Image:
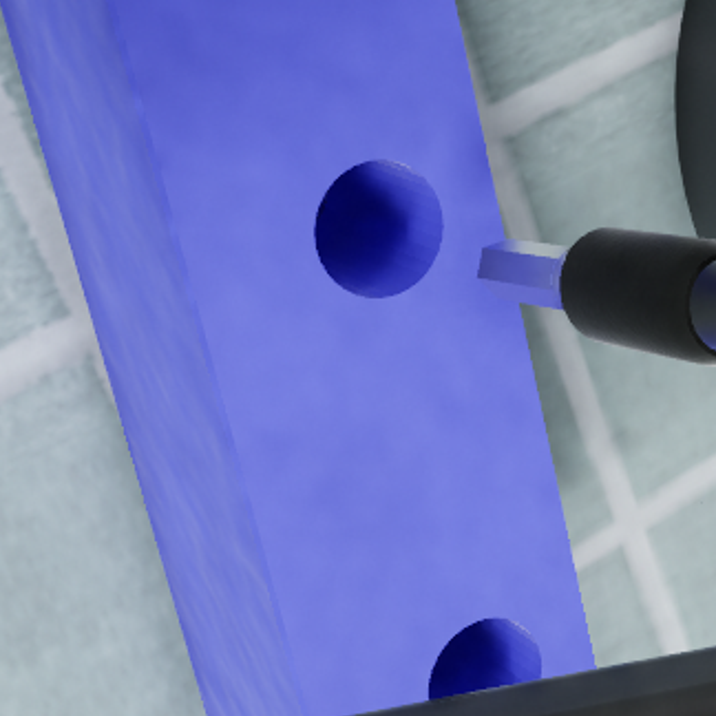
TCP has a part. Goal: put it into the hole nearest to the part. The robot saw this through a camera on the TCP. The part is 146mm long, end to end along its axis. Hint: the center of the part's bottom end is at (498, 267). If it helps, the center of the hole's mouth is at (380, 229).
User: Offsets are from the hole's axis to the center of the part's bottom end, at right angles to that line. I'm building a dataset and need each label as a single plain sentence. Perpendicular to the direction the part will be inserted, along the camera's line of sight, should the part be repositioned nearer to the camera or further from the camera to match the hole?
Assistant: It should be repositioned nearer to the camera.

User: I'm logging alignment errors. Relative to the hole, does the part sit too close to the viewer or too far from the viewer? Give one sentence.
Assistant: It sits too far from the viewer.

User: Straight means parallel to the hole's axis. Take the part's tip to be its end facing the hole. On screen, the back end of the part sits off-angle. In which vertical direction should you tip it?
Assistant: Down

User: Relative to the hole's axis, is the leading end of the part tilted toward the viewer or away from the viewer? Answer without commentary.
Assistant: away
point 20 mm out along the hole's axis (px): (510, 280)
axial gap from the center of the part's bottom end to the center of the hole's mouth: 9.4 mm
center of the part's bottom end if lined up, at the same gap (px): (438, 252)
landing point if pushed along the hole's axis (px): (438, 245)
